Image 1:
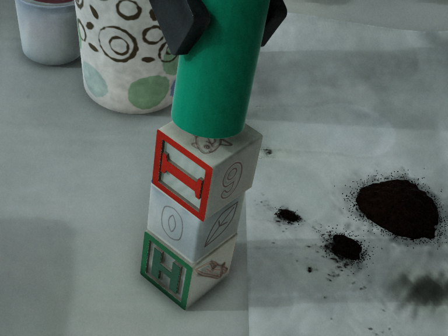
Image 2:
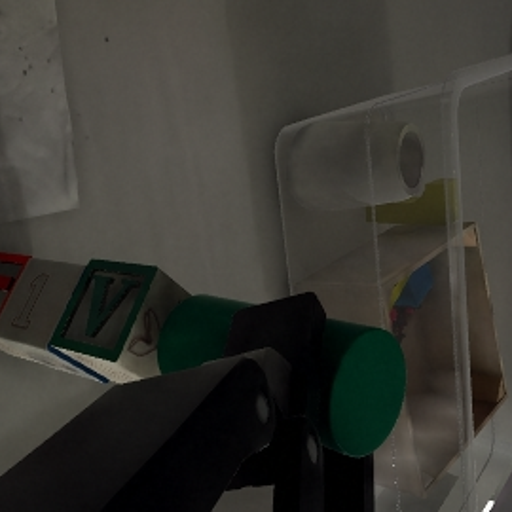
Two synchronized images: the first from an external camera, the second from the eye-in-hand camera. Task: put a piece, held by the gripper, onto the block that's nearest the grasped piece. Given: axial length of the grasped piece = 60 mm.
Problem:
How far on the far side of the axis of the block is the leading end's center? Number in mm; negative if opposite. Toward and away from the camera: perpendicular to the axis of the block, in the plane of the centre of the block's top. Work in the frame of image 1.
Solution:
-3.1
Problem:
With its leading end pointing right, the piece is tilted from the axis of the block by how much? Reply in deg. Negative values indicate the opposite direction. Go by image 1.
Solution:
-0.3
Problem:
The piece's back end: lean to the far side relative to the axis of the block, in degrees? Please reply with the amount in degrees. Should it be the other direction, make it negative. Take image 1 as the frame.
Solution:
10.2
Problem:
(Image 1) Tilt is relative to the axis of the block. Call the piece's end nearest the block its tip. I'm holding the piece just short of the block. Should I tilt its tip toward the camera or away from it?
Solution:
Away from the camera.
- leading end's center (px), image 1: [207, 120]
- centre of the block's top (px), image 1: [210, 131]
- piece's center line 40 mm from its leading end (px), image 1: [223, 21]
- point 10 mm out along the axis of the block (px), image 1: [213, 111]
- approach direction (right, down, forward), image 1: [-0.13, 0.73, 0.67]
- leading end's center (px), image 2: [195, 342]
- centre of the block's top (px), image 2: [168, 334]
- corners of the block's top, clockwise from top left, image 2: [159, 265], [212, 311], [177, 401], [115, 362]
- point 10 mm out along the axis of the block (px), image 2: [194, 340]
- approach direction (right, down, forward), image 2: [-0.77, -0.03, 0.64]
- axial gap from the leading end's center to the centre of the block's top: 8.0 mm
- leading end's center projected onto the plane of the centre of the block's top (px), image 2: [175, 338]
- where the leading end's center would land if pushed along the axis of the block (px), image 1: [205, 135]
